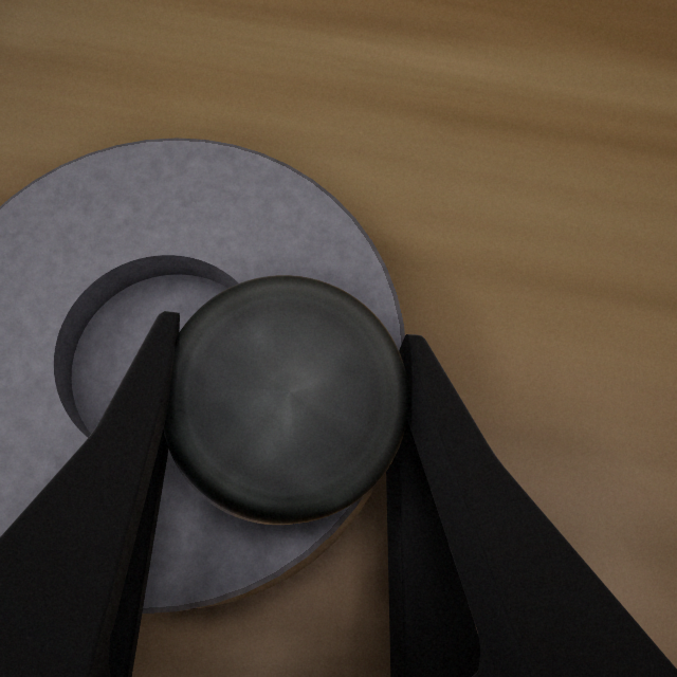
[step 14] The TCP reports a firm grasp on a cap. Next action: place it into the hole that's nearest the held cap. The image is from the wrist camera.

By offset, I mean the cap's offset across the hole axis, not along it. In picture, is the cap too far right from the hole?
Yes

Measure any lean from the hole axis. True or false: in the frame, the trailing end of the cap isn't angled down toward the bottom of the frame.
False

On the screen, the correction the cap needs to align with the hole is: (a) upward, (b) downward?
(a) upward

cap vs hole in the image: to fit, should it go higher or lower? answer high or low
high

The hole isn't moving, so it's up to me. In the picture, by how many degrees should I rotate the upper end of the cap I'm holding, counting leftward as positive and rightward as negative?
10°
